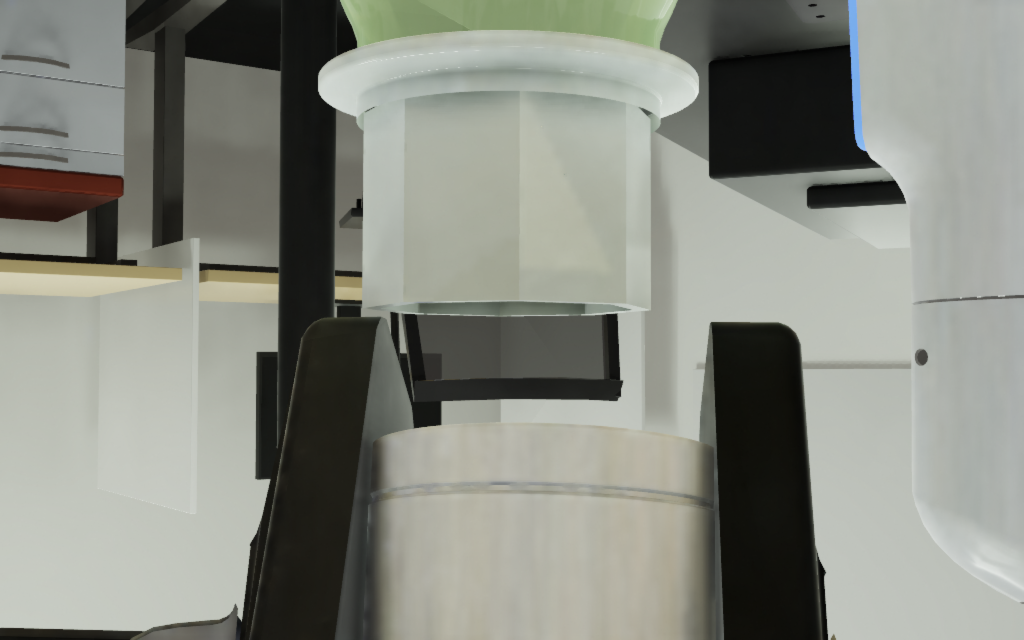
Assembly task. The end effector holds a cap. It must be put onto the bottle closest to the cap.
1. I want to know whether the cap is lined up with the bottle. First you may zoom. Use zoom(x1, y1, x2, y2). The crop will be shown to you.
zoom(290, 10, 920, 640)
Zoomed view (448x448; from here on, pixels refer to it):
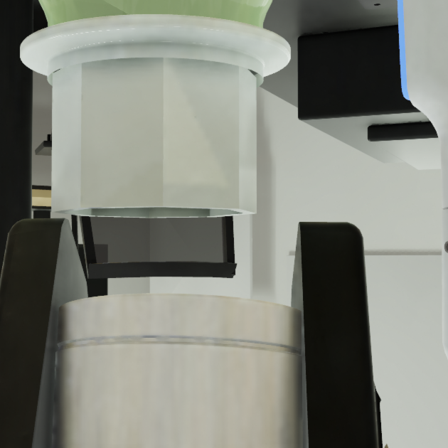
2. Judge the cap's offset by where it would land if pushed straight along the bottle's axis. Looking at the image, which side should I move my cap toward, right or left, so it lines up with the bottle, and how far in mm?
Left, 3.4 mm
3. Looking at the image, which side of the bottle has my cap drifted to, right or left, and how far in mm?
Right, 3.4 mm
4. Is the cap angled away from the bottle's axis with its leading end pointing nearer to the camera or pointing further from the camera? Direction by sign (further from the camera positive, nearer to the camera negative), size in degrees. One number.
+13
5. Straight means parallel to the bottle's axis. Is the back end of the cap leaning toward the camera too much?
Yes
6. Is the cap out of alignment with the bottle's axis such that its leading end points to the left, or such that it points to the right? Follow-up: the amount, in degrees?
1 degree right
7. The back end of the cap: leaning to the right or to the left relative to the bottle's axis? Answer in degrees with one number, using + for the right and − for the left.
-1
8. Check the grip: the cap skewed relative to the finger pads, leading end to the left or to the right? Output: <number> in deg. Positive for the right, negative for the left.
0
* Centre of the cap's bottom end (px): (182,313)
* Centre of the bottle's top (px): (154,213)
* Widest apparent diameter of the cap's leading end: 252 px
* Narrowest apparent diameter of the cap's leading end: 42 px
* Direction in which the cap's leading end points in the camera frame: [0.03, -0.96, 0.27]
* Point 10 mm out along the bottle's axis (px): (154,296)
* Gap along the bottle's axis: 12.1 mm
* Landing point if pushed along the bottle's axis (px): (182,212)
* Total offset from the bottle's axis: 3.4 mm
